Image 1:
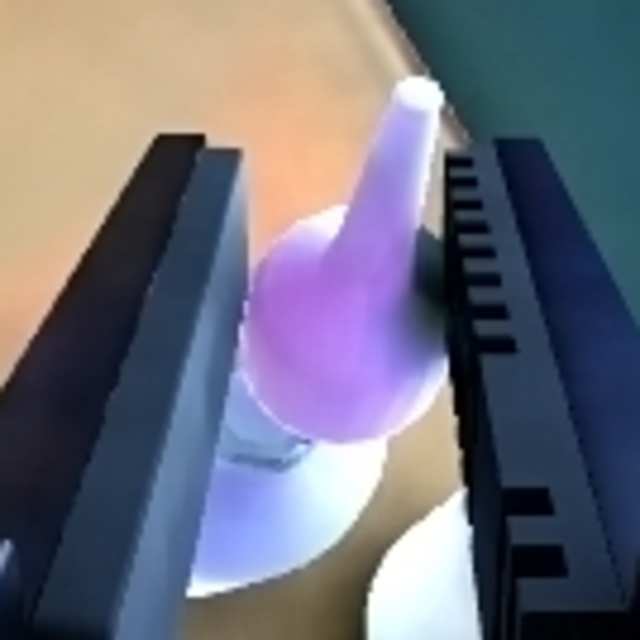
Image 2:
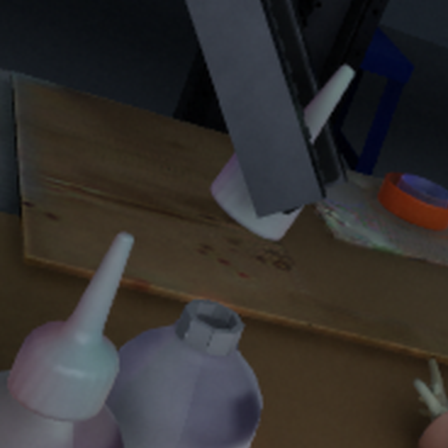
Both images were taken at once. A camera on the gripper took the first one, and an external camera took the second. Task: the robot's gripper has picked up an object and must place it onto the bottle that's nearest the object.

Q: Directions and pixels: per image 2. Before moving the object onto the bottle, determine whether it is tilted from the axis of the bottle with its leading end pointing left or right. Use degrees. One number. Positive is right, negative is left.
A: -13
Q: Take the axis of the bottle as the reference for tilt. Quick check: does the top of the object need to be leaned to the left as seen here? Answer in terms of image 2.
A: Yes.
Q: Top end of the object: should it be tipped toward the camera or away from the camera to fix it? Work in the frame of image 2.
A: away
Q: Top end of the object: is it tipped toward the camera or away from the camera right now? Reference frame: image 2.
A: toward
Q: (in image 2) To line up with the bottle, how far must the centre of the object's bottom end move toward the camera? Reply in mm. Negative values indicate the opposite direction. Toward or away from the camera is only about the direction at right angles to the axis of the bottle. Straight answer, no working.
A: -4.2
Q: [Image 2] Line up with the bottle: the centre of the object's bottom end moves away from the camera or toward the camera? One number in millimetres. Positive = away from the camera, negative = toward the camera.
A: 4.2
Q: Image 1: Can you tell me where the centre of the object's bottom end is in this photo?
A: (341, 354)
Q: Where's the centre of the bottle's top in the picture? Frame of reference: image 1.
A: (264, 396)
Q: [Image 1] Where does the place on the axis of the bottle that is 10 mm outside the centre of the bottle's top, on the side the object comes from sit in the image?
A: (272, 373)
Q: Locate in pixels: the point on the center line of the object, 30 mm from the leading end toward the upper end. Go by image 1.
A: (398, 137)
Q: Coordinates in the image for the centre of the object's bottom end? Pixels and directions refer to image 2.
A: (244, 214)
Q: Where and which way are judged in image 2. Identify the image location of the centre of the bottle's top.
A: (215, 315)
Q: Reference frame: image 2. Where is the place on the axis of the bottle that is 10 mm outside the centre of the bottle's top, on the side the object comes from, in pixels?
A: (232, 274)
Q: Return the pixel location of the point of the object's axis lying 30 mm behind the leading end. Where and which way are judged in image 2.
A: (335, 89)
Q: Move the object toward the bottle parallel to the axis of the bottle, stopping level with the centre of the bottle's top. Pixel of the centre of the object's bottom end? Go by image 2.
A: (200, 320)
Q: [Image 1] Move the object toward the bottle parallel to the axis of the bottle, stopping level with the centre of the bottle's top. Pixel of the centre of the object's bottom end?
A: (309, 413)
